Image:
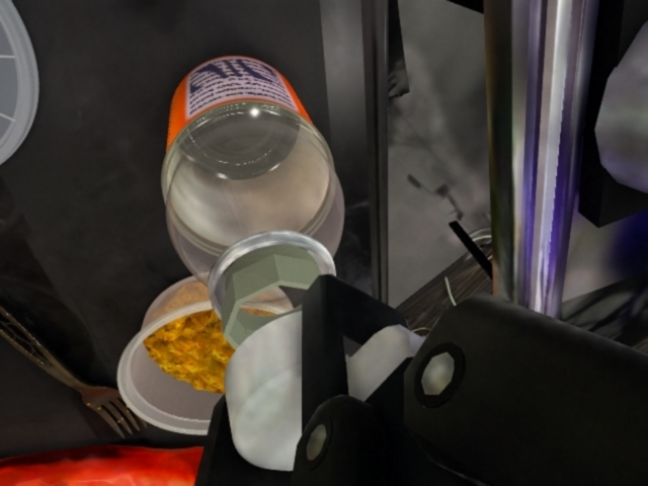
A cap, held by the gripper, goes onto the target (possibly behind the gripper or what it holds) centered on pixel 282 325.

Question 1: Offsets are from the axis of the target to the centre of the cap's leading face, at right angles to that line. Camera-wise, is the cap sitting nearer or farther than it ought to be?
nearer
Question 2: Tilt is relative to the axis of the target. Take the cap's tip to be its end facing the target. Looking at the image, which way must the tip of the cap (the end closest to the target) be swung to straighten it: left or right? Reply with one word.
right
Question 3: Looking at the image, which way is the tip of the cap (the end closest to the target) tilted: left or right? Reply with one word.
left
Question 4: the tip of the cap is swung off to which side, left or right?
left
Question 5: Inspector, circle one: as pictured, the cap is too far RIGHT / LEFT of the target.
Right
